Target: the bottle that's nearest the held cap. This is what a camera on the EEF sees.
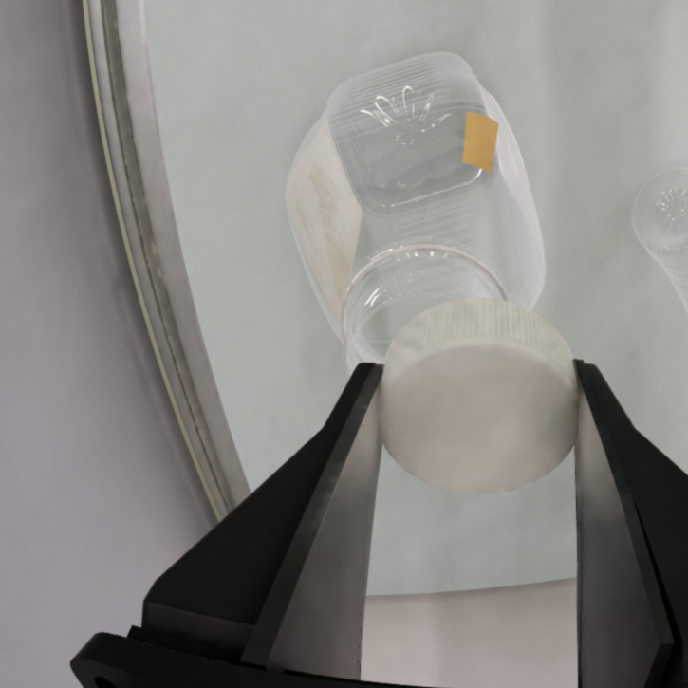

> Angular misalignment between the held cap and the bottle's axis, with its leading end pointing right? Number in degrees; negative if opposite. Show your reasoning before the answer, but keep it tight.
Leading end at [479, 381]
10 mm back along its center line: [478, 409]
If it were straight, that would be at [484, 409]
The difference has a component of 5.7 px left
At about 4.79 px/mm, that's 5.7 / 4.79 = 1.2 mm
Its back end leans asin(1.2 / 10) = 7° that way, so its leading end points right
Answer: 7

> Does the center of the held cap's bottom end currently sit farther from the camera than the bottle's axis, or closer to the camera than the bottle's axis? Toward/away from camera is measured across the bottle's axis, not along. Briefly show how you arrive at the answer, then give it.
Leading end at [479, 381], bottle at [428, 361]
Gap along the axis ≈ 5.7 mm
Pushed straight on, it lands at [476, 366]
Its miss has a component of 11.0 px farther from the camera
Scale that way ≈ 3.5 px/mm
Offset = 11.0 / 3.5 = 3.1 mm
Answer: farther

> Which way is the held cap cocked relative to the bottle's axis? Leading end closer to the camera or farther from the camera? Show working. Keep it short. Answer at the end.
If it were straight, the held cap would be seen about 38° from end-on
It's seen about 37° from end-on
Its back end leans 38 - 37 = 1° closer to the camera, so its leading end points farther from the camera
Answer: farther

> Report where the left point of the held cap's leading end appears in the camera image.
[384, 386]

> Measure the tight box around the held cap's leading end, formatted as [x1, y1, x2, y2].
[383, 297, 574, 450]

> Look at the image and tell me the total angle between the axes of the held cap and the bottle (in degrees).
7 deg
